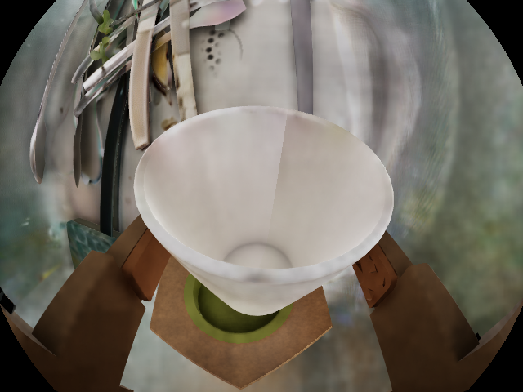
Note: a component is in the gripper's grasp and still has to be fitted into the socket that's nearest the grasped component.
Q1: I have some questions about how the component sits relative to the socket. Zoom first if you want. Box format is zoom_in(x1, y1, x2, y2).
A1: zoom_in(120, 70, 420, 370)
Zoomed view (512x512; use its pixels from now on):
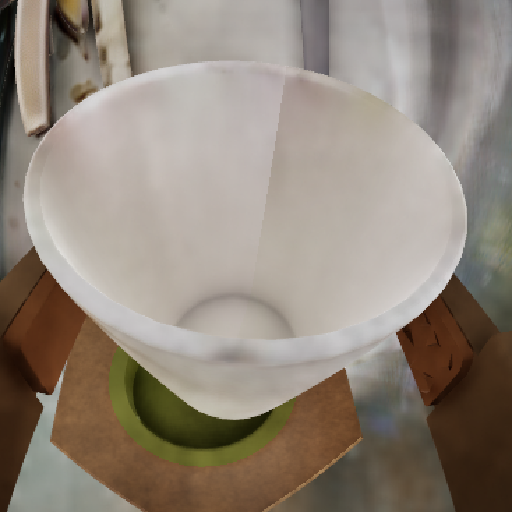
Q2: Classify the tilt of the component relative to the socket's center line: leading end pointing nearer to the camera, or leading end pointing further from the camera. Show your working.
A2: Leading end at (232, 351)
50 mm back along its center line: (241, 253)
If it were straight, that would be at (235, 229)
The difference has a component of 22.2 px nearer to the camera
At about 3.5 px/mm, that's 22.2 / 3.5 = 6.3 mm
Its tail end leans asin(6.3 / 50) = 7° that way, so its leading end points further from the camera
Answer: Further
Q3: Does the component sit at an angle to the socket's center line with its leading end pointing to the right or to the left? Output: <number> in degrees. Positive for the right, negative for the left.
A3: -1
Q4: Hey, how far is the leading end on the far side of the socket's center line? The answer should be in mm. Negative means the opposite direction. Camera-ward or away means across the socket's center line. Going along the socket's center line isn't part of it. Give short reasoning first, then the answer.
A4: Leading end at (232, 351), socket at (201, 373)
Gap along the axis ≈ 6.9 mm
Pushed straight in, it lands at (232, 361)
Its miss has a component of 10.7 px further from the camera
Scale that way ≈ 2.7 px/mm
Offset = 10.7 / 2.7 = 4.0 mm
Answer: 4.0
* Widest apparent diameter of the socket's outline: 156 px
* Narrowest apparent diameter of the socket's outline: 137 px
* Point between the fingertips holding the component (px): (241, 242)
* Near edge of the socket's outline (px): (205, 449)
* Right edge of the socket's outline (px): (280, 367)
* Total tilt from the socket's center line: 7 degrees
